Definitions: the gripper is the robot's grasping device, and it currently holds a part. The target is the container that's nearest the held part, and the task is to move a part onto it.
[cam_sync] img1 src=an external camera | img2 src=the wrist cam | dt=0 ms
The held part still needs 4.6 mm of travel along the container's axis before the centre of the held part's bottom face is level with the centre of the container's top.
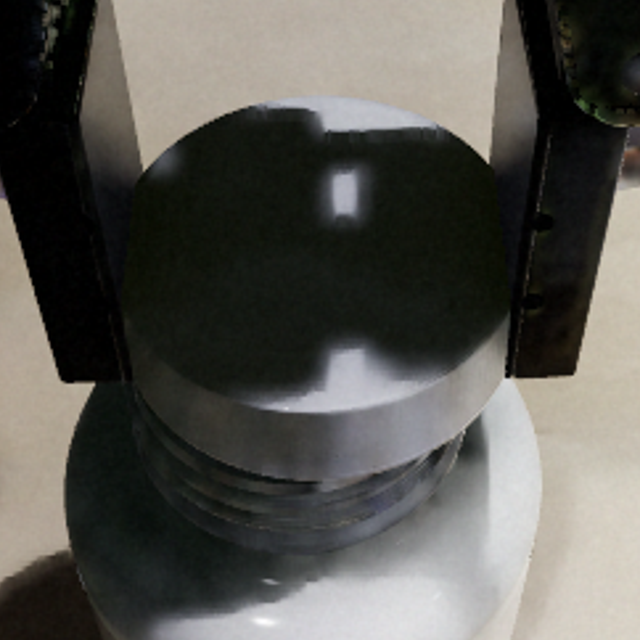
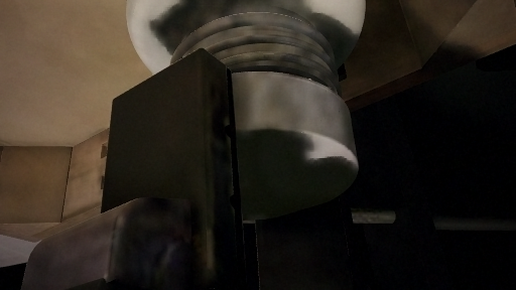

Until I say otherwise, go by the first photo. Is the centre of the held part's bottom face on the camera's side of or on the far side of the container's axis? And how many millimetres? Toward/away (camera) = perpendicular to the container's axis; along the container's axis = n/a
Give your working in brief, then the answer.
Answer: The first photo: leading end at (320, 308), container at (299, 337)
The second photo: leading end at (250, 133), container at (257, 118)
Let g be the gap along the axis, d the offset away from the first photo's camera, and s the offset to the right in the first photo
s ≈ 2.3 mm
In the first photo it looks 2.9 mm out along the axis: 0.57 g + 0.82 d - 0.01 s = 2.9
In the second photo it looks 2.9 mm out along the axis: 0.83 g + 0.31 d - 0.47 s = 2.9
Solving: g = 4.7 mm, d = 0.3 mm
=> far side, 0.3 mm
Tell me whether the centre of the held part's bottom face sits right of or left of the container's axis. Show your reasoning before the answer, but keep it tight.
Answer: Leading end at (320, 308), container at (299, 337)
Gap along the axis ≈ 4.6 mm
Pushed straight on, it lands at (321, 334)
Its miss has a component of 22.5 px right
Scale that way ≈ 9.63 px/mm
Offset = 22.5 / 9.63 = 2.3 mm
=> right
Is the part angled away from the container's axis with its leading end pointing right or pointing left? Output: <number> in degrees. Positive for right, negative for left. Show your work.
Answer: Leading end at (320, 308)
10 mm back along its center line: (318, 244)
If it were straight, that would be at (318, 246)
The difference has a component of 0.6 px left
At about 10.43 px/mm, that's 0.6 / 10.43 = 0.1 mm
Its rear end leans asin(0.1 / 10) = 1° that way, so its leading end points right
=> +1
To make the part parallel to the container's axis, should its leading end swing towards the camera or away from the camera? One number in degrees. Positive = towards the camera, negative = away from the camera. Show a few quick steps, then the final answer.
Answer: If it were straight, the part would be seen about 36° from end-on
It's seen about 37° from end-on
Its rear end leans 37 - 36 = 1° away from the camera, so its leading end points towards the camera
=> -1
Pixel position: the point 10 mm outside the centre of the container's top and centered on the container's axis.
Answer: (296, 279)
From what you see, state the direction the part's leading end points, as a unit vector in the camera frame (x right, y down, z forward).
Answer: [-0.01, 0.67, 0.74]
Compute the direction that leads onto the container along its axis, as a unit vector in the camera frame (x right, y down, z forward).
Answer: [-0.01, 0.66, 0.75]
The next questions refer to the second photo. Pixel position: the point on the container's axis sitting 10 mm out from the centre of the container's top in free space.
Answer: (261, 160)
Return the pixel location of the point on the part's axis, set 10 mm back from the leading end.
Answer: (254, 178)
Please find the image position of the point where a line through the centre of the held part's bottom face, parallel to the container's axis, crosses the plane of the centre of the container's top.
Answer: (249, 114)
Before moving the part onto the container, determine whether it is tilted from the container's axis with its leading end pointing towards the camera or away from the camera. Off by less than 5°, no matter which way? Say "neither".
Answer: neither
